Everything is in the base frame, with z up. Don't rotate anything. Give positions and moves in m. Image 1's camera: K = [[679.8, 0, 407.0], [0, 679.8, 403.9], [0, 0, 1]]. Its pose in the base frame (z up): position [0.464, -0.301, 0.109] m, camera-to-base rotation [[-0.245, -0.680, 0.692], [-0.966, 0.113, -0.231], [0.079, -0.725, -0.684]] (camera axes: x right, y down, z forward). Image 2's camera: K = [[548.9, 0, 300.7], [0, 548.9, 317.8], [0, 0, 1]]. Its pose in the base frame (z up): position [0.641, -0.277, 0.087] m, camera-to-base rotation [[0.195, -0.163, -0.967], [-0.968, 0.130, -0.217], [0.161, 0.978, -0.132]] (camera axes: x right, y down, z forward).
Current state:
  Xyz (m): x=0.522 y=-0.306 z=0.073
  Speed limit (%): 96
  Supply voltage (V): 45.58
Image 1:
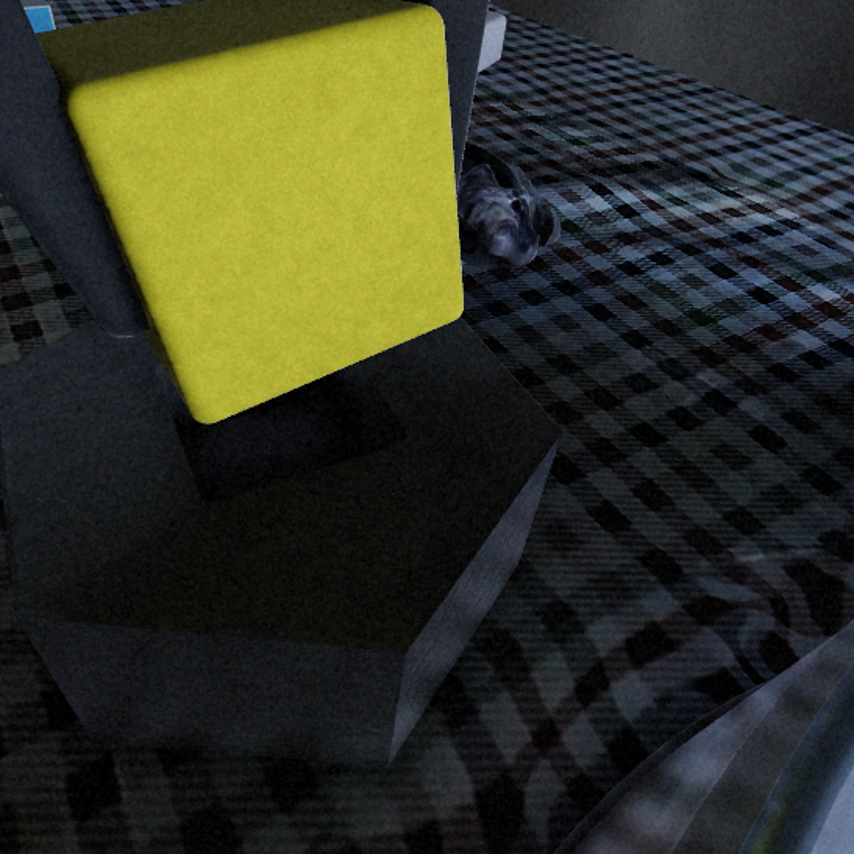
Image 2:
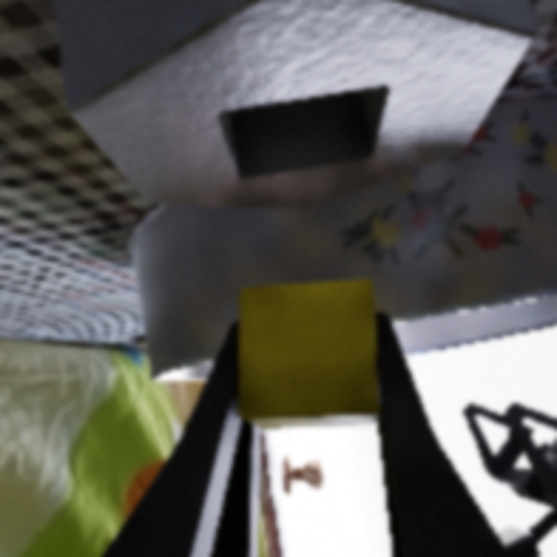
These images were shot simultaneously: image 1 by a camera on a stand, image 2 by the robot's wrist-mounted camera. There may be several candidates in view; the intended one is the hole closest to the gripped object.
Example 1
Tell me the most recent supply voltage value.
45.58 V
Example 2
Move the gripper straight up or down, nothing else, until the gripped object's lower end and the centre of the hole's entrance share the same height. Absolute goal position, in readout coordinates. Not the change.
x=0.522 y=-0.306 z=0.043
